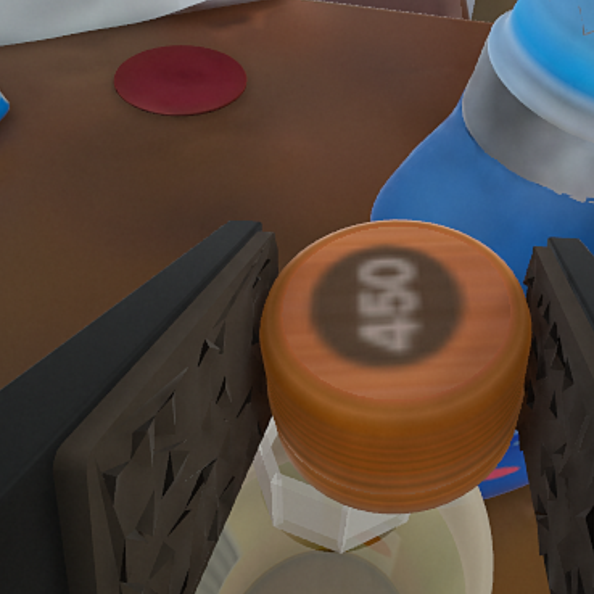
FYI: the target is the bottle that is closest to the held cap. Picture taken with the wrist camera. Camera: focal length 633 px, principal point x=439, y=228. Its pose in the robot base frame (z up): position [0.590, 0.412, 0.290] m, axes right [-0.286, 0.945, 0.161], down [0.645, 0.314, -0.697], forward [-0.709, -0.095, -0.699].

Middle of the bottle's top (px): x=348, y=412
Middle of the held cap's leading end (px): x=398, y=395
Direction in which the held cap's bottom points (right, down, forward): [-0.04, 0.74, 0.67]
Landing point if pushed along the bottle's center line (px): x=393, y=414
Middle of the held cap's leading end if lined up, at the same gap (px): x=350, y=393
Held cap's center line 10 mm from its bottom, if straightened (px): x=407, y=353

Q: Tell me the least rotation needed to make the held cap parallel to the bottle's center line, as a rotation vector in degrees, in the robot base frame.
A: [-8, 1, 0]

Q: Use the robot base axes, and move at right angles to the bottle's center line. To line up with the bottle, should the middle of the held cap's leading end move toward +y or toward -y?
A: -y

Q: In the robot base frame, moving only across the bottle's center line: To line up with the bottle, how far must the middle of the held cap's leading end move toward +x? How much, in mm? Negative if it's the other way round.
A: 2

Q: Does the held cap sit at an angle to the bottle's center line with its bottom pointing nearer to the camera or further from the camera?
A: Nearer

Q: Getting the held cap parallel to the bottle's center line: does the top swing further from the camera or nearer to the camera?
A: Nearer

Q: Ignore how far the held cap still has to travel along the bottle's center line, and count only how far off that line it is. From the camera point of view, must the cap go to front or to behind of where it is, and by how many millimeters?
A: To front, 1 mm

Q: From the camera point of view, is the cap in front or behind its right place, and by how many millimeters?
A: Behind, 1 mm

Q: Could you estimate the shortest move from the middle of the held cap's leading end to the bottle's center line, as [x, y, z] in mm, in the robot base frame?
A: [2.0, -5.9, 0.0]
